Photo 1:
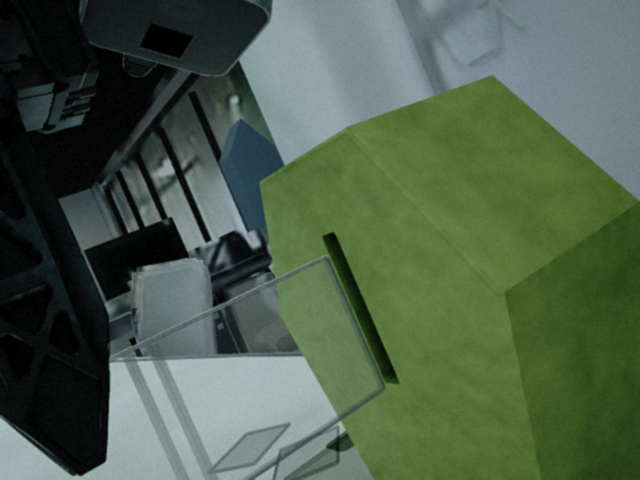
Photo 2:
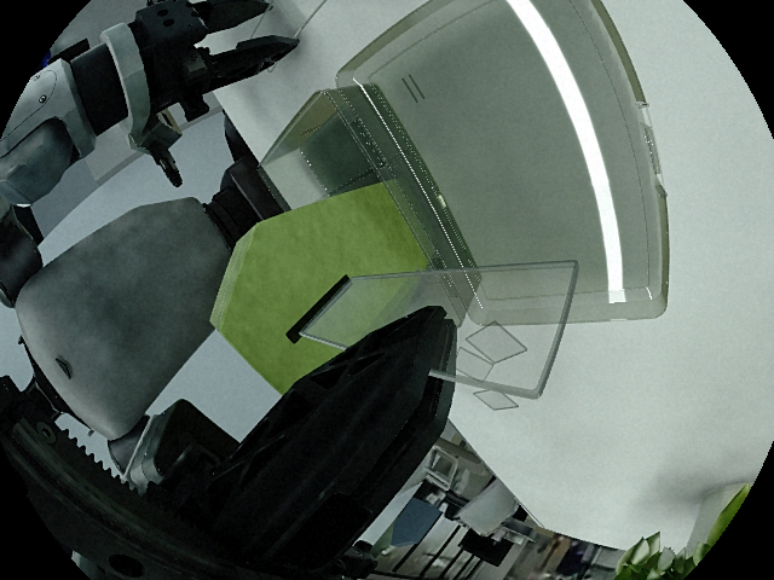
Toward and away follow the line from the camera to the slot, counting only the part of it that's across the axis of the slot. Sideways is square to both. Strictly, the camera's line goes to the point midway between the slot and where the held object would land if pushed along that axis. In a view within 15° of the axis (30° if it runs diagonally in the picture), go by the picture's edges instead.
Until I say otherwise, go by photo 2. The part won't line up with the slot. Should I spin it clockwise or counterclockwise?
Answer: Spin it 2° clockwise.
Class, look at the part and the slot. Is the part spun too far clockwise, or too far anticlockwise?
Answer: anticlockwise
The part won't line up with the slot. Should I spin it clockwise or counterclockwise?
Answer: Spin it 2° clockwise.
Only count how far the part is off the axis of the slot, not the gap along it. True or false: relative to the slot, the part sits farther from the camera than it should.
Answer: True
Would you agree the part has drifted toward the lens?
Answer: No
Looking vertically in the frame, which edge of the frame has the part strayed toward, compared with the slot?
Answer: The top edge
